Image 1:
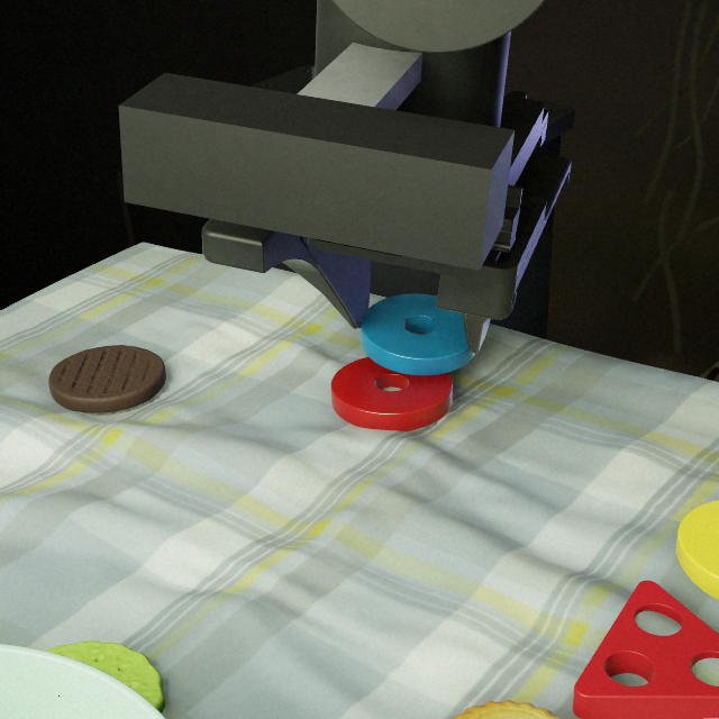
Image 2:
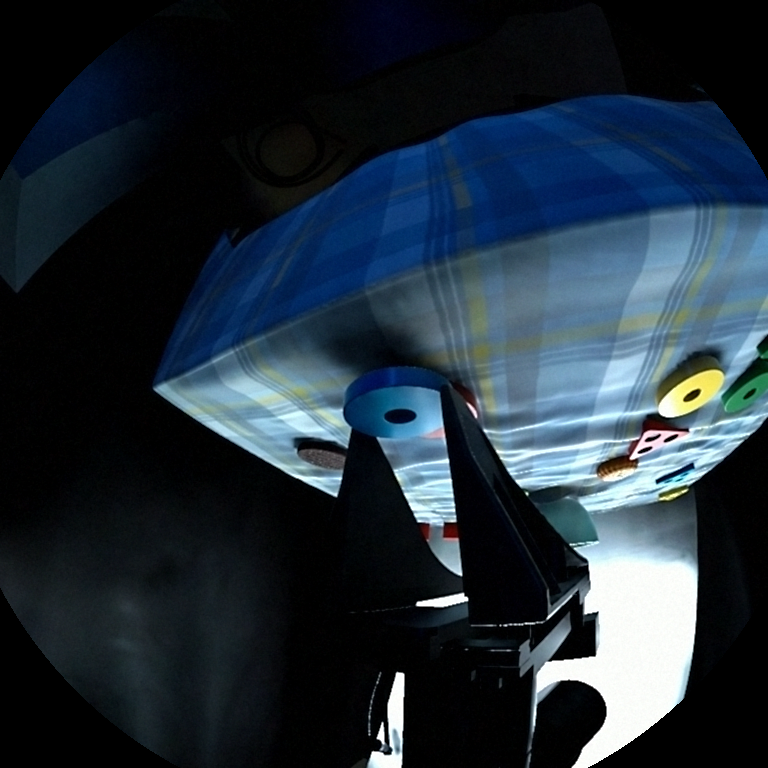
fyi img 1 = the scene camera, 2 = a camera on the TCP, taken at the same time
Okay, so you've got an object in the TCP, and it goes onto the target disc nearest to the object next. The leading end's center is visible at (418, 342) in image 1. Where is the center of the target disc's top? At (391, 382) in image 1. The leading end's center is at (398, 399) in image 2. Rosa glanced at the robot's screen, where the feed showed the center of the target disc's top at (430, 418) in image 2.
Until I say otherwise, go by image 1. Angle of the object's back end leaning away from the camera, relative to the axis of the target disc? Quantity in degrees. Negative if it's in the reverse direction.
-7
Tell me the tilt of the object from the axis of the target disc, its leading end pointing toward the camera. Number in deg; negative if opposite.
-7
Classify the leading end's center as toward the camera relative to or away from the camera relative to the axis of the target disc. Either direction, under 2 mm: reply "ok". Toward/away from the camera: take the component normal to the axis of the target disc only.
Away
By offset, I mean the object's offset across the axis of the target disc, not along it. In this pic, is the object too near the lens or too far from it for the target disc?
Too far
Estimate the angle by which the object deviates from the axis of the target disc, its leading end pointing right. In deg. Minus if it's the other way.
-3
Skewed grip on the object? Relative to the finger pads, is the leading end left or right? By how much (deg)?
0°
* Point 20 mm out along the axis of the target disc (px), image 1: (391, 334)
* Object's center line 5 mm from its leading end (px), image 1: (419, 331)
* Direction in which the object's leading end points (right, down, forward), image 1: [-0.03, 0.81, 0.58]
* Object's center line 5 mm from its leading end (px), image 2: (399, 409)
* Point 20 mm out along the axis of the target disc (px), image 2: (428, 457)
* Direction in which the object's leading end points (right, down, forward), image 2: [-0.02, -0.83, 0.55]
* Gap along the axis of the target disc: 0.0040 m
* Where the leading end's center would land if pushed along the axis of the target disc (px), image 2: (399, 391)
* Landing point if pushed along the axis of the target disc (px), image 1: (418, 351)
